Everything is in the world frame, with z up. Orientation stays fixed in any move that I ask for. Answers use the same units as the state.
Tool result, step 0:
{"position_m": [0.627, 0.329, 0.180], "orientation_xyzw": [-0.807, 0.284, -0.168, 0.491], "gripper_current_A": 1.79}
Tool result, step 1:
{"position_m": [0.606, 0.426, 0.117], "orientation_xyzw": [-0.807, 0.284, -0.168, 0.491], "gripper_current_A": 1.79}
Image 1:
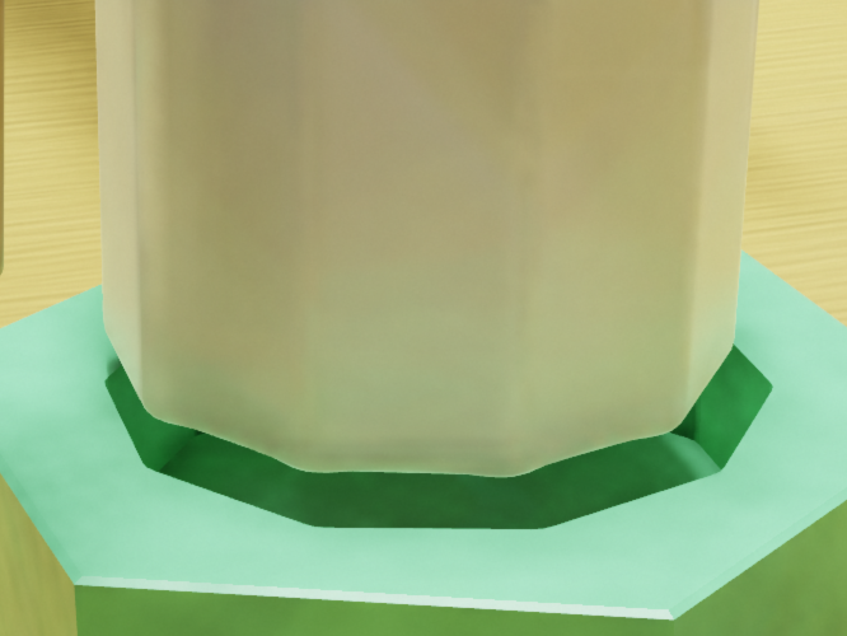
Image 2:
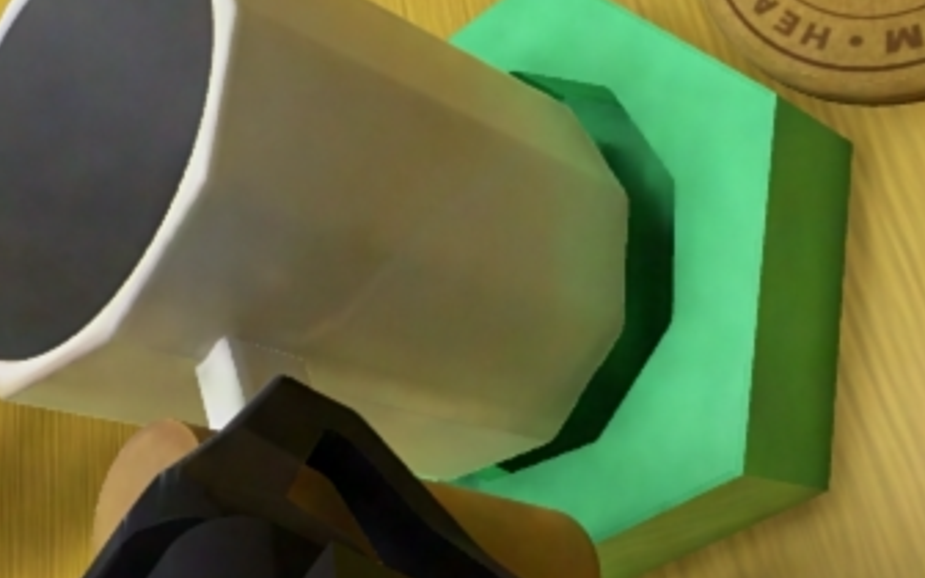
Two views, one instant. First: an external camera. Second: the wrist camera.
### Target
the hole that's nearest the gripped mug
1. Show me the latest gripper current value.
1.79 A
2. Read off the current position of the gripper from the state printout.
[0.606, 0.426, 0.117]
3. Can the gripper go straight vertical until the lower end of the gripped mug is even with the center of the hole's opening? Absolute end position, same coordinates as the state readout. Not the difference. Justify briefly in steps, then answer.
Now at [0.606, 0.426, 0.117]
Move by [0.000, 0.000, -0.002]
x: 0.606 + 0.000 = 0.606
y: 0.426 + 0.000 = 0.426
z: 0.117 - 0.002 = 0.115
So: [0.606, 0.426, 0.115]
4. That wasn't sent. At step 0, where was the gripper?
[0.627, 0.329, 0.180]
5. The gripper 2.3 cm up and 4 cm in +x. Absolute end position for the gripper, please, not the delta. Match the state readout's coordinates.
[0.646, 0.426, 0.140]
